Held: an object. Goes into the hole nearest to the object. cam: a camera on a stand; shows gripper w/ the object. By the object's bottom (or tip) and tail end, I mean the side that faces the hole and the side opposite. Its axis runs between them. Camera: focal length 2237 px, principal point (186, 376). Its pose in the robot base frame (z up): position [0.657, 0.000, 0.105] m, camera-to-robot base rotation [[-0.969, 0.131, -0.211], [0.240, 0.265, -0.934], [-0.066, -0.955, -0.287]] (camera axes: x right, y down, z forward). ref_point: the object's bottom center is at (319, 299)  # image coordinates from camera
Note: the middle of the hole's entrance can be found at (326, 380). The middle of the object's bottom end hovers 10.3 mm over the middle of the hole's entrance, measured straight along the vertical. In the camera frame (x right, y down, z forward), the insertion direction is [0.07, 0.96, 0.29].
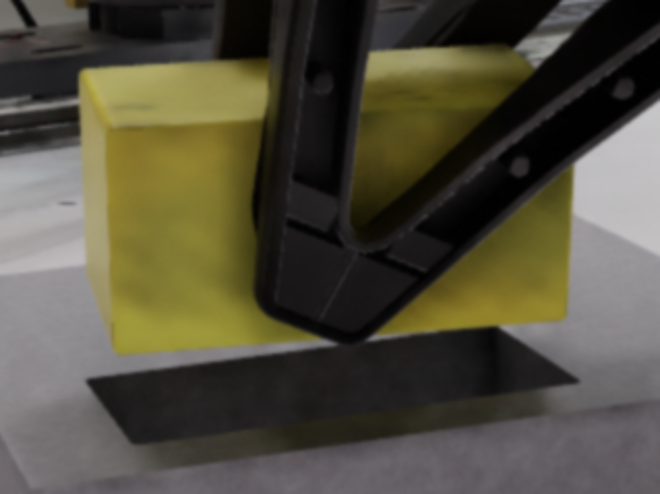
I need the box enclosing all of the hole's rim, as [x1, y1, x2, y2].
[83, 324, 583, 445]
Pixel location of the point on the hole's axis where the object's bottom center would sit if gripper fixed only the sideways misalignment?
(322, 304)
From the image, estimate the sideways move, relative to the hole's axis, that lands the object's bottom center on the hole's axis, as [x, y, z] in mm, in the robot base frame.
[0.3, 2.4, 0.0]
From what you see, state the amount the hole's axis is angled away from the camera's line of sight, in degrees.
73
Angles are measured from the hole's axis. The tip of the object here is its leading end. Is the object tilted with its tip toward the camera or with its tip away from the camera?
It's tilted 5° with its tip away from the camera.
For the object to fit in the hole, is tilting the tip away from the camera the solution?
No
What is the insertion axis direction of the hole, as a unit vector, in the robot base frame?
[0.00, 0.00, -1.00]
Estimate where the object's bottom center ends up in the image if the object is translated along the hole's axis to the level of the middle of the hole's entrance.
(323, 375)
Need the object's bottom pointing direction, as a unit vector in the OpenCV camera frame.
[0.02, 0.92, 0.38]
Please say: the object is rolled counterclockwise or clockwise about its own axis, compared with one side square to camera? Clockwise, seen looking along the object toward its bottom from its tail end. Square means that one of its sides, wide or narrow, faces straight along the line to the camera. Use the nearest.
Counterclockwise
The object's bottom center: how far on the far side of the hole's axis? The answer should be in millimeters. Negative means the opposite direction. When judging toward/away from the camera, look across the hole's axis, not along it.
2.4
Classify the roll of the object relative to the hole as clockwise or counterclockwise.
Clockwise
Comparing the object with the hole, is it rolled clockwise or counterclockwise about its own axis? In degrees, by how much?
5° clockwise
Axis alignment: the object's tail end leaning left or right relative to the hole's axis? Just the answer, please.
Right
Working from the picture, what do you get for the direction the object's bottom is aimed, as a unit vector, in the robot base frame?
[0.02, -0.11, -0.99]
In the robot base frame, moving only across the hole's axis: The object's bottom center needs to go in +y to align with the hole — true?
Yes
